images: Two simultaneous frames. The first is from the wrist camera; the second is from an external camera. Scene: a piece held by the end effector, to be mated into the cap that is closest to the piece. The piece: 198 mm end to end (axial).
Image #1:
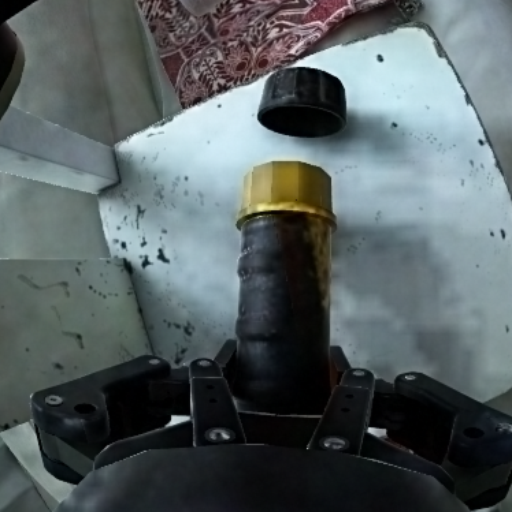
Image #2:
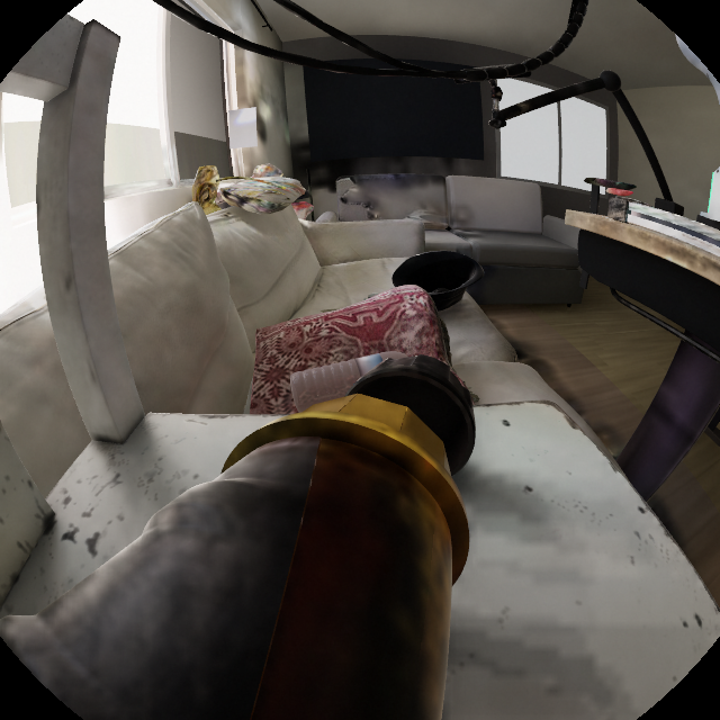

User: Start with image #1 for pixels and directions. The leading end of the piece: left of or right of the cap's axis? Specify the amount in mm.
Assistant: Left, 5 mm
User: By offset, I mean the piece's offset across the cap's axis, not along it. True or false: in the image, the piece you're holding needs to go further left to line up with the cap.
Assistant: False
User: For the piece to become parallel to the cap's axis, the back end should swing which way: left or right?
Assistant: Left
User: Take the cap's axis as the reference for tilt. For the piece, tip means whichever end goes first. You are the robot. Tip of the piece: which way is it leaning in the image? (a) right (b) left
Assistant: b
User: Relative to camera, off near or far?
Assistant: Near
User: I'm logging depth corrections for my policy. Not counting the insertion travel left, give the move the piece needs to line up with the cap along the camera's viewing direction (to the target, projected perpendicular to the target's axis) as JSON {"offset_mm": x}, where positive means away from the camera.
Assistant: {"offset_mm": 9}
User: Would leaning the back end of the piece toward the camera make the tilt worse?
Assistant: Yes
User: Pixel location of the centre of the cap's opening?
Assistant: [301, 122]
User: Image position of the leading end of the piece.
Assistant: [287, 181]
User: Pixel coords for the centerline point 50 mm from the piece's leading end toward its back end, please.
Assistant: [285, 276]
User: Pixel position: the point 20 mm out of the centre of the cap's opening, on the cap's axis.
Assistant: [298, 155]
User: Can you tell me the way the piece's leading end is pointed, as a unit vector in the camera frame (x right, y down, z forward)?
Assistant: [0.02, -0.90, 0.43]
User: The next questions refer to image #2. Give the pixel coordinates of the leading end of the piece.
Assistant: [361, 480]
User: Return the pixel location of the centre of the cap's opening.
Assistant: [403, 435]
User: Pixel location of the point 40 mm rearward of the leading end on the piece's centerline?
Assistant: [303, 596]
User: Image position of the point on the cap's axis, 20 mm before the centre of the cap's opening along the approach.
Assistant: [388, 469]
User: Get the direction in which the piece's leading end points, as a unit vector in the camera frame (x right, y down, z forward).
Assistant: [0.22, -0.12, 0.97]
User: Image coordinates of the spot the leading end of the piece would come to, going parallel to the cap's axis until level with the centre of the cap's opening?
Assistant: [397, 412]
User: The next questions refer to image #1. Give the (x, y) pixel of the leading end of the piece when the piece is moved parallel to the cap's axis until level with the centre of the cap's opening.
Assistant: [293, 116]
